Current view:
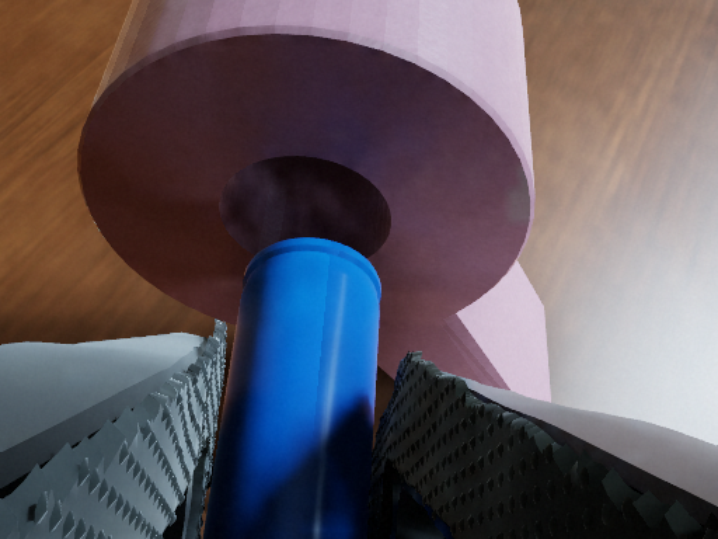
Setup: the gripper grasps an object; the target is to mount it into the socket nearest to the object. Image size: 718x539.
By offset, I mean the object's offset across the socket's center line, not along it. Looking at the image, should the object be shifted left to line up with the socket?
Yes

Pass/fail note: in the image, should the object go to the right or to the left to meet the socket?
To the left

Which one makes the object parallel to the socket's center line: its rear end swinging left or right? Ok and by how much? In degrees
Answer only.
1° left

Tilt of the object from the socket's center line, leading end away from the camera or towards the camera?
Away

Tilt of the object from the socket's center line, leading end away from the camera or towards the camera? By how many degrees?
5° away

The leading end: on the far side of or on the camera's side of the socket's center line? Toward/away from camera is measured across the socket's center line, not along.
Far side

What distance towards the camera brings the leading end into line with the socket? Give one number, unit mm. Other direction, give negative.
0.7
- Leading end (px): [312, 285]
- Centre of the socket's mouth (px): [305, 218]
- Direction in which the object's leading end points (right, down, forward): [0.04, -0.74, 0.68]
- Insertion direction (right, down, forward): [0.07, -0.79, 0.61]
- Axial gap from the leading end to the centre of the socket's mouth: 8.9 mm
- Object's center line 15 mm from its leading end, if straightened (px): [296, 405]
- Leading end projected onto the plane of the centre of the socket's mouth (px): [320, 224]
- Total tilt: 5°
